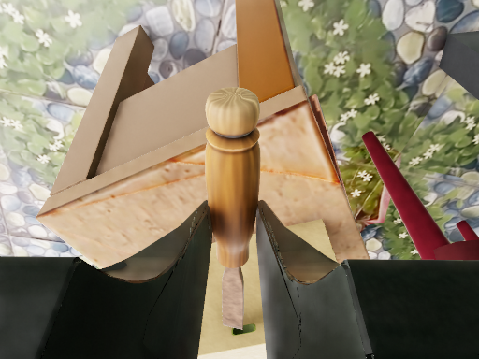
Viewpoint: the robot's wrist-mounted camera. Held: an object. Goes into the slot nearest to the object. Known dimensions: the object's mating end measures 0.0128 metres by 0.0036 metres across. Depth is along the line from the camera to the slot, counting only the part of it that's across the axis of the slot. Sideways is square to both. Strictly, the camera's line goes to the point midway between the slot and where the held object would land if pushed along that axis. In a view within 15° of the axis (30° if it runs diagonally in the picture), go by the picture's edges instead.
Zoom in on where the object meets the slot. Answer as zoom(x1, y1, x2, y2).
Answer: zoom(190, 259, 290, 359)
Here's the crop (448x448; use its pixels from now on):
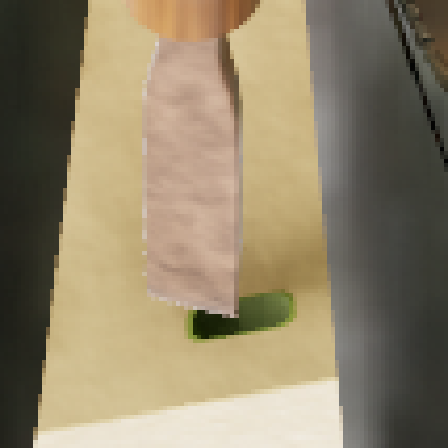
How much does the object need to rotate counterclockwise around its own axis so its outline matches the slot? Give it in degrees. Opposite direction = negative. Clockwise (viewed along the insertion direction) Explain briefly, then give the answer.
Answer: Across its leading end, its midline runs from [148, 295] to [237, 316]
Matched to the slot, that would run from [146, 308] to [238, 303]
So it's rolled about 17° clockwise
=> +17
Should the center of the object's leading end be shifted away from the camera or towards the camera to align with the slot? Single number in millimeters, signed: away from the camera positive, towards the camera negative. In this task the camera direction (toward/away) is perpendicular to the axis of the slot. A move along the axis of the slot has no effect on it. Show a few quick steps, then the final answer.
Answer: Leading end at [192, 305], slot at [240, 316]
Gap along the axis ≈ 4.2 mm
Pushed straight in, it lands at [200, 319]
Its miss has a component of 19.7 px away from the camera
Scale that way ≈ 6.66 px/mm
Offset = 19.7 / 6.66 = 3.0 mm
=> -3.0
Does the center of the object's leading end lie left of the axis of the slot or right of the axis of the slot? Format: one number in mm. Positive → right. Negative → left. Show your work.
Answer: Leading end at [192, 305], slot at [240, 316]
Gap along the axis ≈ 4.2 mm
Pushed straight in, it lands at [200, 319]
Its miss has a component of 37.0 px left
Scale that way ≈ 7.33 px/mm
Offset = 37.0 / 7.33 = 5.0 mm
=> -5.0
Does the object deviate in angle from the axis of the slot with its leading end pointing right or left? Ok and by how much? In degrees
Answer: left, 14°
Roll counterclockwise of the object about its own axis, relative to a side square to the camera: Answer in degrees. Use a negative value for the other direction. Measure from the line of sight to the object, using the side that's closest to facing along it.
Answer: -14
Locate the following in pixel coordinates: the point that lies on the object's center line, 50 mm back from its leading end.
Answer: [193, 98]
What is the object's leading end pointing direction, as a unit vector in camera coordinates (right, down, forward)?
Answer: [-0.02, 0.77, 0.64]
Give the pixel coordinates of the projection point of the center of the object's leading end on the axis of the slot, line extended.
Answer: [233, 302]
